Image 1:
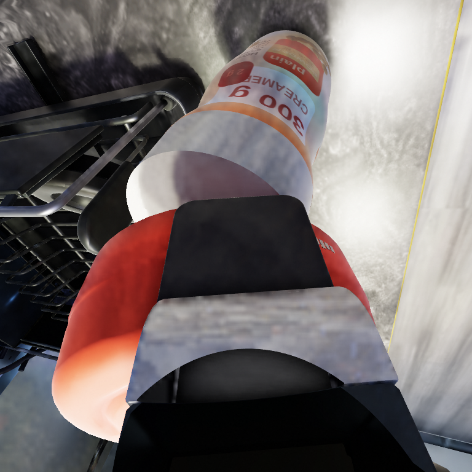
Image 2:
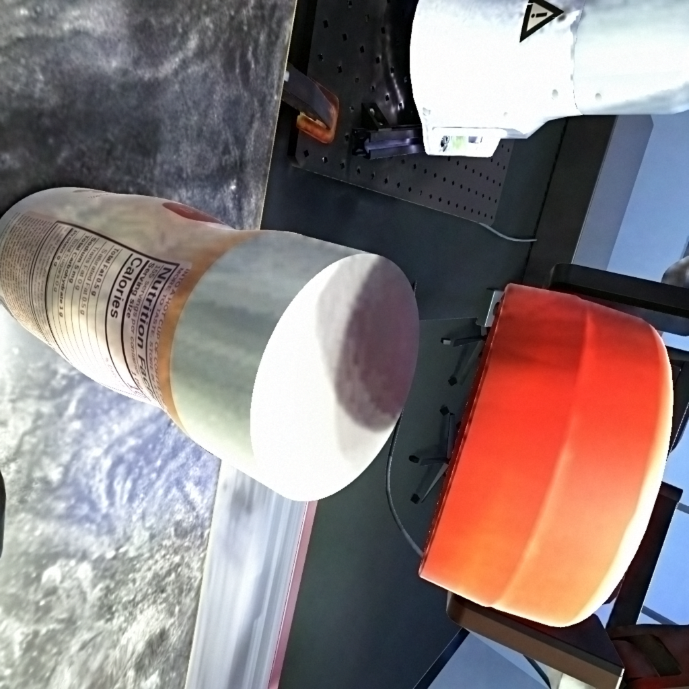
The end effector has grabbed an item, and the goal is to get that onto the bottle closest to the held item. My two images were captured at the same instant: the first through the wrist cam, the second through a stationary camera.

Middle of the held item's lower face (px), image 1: (223, 298)
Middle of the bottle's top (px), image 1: (208, 230)
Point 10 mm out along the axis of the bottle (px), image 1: (199, 250)
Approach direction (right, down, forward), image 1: [0.29, -0.70, 0.66]
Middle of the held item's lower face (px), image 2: (461, 425)
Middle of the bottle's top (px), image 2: (353, 381)
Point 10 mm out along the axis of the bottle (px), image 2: (384, 395)
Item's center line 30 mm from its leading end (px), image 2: (588, 467)
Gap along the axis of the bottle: 26 mm
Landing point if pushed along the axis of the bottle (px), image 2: (379, 389)
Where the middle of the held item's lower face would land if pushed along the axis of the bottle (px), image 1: (245, 239)
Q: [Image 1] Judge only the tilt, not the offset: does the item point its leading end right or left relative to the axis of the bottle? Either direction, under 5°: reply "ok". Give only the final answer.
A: Left
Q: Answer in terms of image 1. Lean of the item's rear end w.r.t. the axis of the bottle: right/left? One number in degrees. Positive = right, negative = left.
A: +18
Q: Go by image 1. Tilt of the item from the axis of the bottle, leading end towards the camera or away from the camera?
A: Away
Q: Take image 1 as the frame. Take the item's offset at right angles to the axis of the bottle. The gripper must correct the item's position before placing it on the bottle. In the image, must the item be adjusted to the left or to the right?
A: To the left
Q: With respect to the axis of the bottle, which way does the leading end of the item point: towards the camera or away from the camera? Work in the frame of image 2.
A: Towards
